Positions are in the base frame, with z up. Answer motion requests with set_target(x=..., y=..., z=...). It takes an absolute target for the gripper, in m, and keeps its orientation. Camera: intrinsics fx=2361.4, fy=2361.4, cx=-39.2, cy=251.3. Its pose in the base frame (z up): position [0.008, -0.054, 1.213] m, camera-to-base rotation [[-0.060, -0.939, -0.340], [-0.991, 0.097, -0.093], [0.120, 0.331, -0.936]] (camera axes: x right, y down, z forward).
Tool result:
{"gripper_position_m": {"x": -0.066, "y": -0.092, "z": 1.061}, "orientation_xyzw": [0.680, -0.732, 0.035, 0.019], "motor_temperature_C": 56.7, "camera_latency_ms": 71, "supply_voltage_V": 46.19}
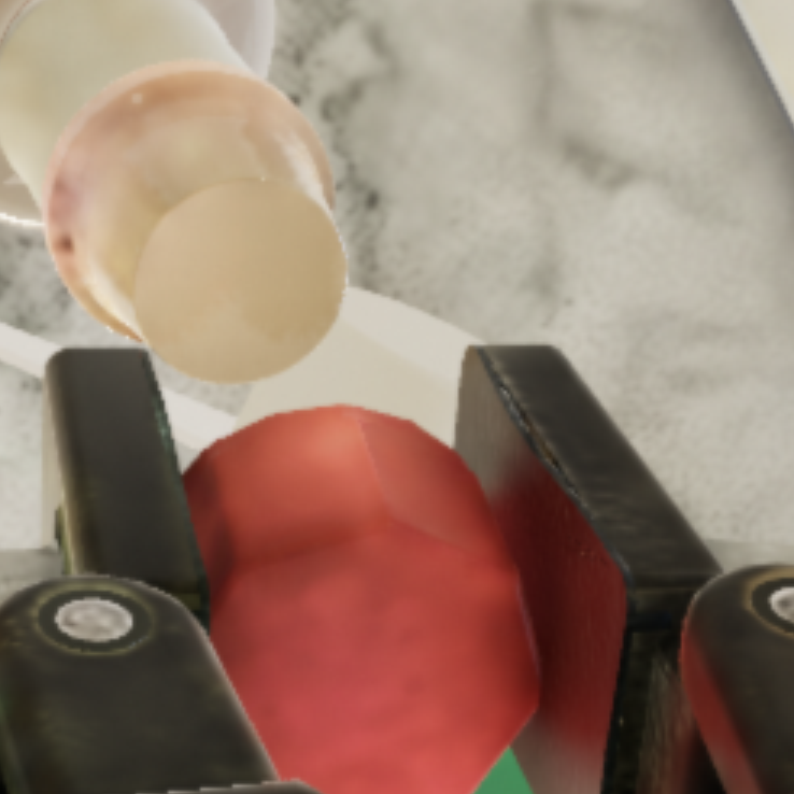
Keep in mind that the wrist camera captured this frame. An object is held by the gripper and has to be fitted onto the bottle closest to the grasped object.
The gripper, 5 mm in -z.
set_target(x=-0.066, y=-0.092, z=1.056)

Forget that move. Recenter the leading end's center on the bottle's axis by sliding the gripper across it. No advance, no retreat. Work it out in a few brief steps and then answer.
Now at {"x": -0.066, "y": -0.092, "z": 1.061}
Move by {"x": 0.007, "y": -0.003, "z": 0.000}
x: -0.066 + 0.007 = -0.059
y: -0.092 - 0.003 = -0.095
z: 1.061 + 0.000 = 1.061
Answer: set_target(x=-0.059, y=-0.095, z=1.061)

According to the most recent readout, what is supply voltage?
46.19 V
